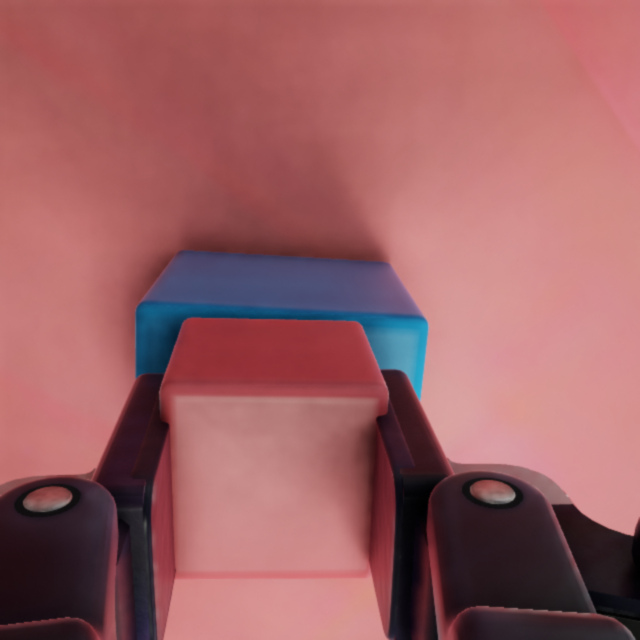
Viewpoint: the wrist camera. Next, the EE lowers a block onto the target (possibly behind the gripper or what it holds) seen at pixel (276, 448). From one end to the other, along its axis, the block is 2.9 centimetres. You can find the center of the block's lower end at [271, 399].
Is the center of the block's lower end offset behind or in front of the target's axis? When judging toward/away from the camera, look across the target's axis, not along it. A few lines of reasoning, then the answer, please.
Leading end at [271, 399], target at [276, 448]
Gap along the axis ≈ 2.6 mm
Pushed straight on, it lands at [271, 393]
Its miss has a component of 54.8 px toward the viewer
Scale that way ≈ 5.3 px/mm
Offset = 54.8 / 5.3 = 10.3 mm
So: In front

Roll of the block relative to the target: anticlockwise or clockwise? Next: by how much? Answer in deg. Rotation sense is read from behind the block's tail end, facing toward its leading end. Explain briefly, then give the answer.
Across its leading end, its midline runs from [183, 398] to [357, 400]
Matched to the target, that would run from [183, 396] to [356, 402]
So it's rolled about 1° anticlockwise
So: 1° anticlockwise

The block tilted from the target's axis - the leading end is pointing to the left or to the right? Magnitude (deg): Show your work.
Leading end at [271, 399]
20 mm back along its center line: [272, 456]
If it were straight, that would be at [268, 453]
The difference has a component of 4.2 px to the right
At about 7.03 px/mm, that's 4.2 / 7.03 = 0.6 mm
Its tail end leans asin(0.6 / 20) = 2° that way, so its leading end points to the left
So: 2° left

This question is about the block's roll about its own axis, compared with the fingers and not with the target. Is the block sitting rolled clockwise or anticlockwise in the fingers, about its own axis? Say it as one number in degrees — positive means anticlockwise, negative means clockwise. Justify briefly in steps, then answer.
Across its leading end, its midline runs from [183, 398] to [357, 400]
Square in the fingers, that would run from [183, 400] to [357, 398]
So it's rolled about 1° clockwise
So: -1

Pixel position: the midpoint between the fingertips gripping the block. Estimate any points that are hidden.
[272, 427]

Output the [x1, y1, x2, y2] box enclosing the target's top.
[133, 304, 431, 575]

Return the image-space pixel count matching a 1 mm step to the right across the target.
5.7

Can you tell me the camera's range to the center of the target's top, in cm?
13.2 cm

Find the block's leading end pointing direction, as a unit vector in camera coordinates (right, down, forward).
[-0.07, -0.30, 0.95]
